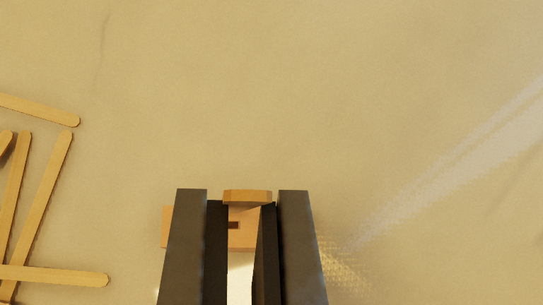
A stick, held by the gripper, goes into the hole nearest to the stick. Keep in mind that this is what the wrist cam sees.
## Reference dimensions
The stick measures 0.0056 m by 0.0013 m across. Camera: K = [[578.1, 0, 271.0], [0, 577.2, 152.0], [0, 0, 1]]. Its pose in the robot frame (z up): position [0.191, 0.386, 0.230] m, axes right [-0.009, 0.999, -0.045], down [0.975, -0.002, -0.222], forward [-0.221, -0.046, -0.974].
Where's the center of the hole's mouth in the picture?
(228, 225)

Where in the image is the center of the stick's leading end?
(228, 211)

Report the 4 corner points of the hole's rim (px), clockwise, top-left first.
(218, 221), (238, 221), (238, 228), (218, 228)

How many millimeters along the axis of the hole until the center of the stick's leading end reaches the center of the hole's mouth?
Unclear when looking along the axis: probably 0 to 9 mm. A look from the side would settle it.

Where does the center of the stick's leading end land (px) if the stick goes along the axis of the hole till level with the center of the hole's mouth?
(229, 212)

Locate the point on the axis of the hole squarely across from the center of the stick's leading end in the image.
(227, 224)

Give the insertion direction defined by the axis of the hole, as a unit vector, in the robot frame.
[0.00, 0.00, -1.00]

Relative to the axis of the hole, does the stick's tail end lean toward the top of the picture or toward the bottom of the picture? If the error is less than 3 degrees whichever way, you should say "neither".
down

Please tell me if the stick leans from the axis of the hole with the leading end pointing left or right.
left

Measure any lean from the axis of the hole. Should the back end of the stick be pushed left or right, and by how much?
Left, 8°

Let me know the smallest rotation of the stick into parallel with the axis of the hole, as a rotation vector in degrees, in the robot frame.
[8, -6, 0]

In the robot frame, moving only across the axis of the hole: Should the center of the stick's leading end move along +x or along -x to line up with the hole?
+x

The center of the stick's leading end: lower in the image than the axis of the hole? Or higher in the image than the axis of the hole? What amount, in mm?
higher, 4.5 mm

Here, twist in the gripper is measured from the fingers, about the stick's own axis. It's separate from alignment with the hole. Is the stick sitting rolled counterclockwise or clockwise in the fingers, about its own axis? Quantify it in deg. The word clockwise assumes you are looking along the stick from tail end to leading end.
0 degrees
